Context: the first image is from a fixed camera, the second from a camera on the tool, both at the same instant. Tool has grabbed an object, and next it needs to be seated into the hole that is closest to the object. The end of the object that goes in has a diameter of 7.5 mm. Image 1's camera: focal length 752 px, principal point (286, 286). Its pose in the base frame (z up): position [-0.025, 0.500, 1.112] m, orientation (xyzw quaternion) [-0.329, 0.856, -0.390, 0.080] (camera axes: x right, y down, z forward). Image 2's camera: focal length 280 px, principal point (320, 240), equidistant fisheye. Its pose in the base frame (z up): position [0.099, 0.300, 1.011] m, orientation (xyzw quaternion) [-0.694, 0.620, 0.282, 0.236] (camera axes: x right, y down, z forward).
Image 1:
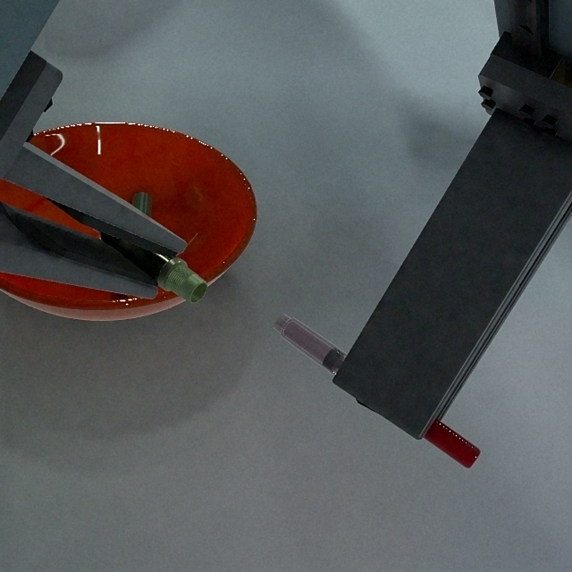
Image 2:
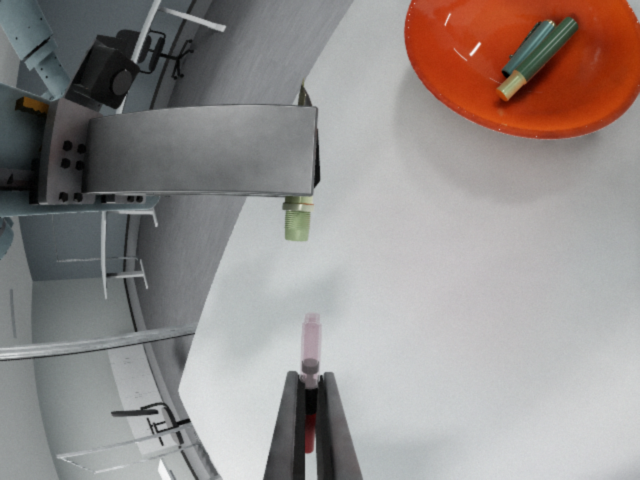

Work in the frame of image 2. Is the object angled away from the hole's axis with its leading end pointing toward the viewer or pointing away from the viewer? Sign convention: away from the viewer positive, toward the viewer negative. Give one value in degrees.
-1
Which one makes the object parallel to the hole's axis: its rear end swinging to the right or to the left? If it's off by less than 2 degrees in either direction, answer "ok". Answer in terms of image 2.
ok
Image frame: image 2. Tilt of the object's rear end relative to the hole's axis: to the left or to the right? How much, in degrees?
1 degree right
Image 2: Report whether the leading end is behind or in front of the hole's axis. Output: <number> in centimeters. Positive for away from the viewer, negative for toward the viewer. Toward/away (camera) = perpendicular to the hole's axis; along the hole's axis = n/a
-0.64
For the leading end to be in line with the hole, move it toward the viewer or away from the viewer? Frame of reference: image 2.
away
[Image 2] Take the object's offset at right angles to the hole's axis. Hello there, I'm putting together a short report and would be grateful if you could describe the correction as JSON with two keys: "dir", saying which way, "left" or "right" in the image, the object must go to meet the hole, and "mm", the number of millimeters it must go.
{"dir": "left", "mm": 7.0}
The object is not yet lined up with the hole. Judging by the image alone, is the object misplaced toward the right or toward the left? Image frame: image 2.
Toward the right
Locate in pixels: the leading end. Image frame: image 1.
(279, 321)
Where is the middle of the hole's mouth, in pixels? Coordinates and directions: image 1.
(198, 292)
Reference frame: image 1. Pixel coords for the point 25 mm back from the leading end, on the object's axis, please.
(343, 366)
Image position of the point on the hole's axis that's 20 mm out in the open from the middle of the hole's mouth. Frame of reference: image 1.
(246, 326)
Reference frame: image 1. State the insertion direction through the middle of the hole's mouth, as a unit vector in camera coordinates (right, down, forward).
[-0.77, -0.51, 0.38]
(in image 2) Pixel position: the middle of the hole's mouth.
(296, 240)
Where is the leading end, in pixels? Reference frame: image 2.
(312, 315)
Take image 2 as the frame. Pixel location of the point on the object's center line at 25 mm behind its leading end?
(310, 374)
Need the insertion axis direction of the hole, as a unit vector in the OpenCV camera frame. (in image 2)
[0.06, -0.99, -0.11]
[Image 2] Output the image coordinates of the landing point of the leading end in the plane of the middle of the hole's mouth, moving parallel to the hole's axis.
(316, 243)
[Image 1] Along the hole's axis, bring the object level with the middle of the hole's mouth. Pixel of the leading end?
(219, 279)
